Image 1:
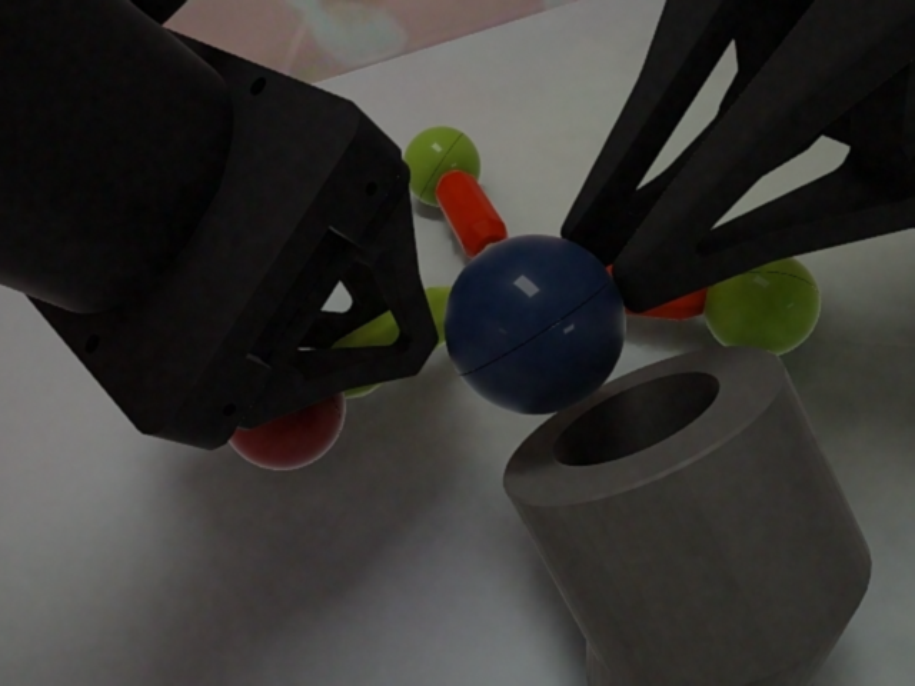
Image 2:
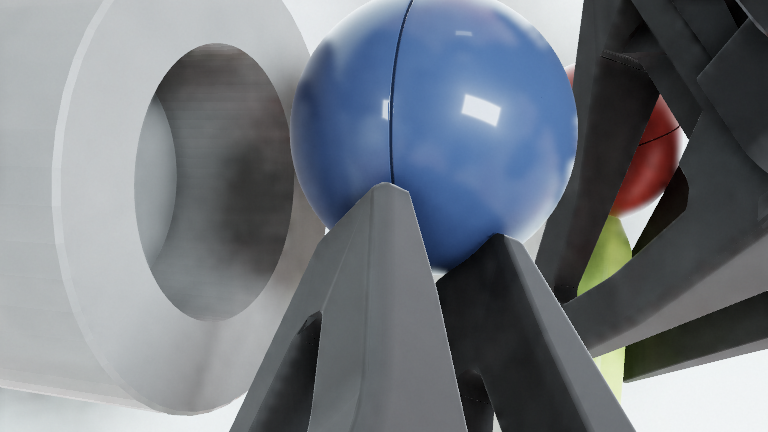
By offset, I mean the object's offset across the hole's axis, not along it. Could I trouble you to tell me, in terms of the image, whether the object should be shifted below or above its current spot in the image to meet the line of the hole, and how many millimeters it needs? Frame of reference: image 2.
Below, 6.7 mm
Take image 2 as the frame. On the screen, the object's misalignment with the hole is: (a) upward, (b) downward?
(a) upward
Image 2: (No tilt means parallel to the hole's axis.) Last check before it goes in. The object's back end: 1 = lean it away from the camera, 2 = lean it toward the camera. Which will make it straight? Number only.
2
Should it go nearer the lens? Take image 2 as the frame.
Yes
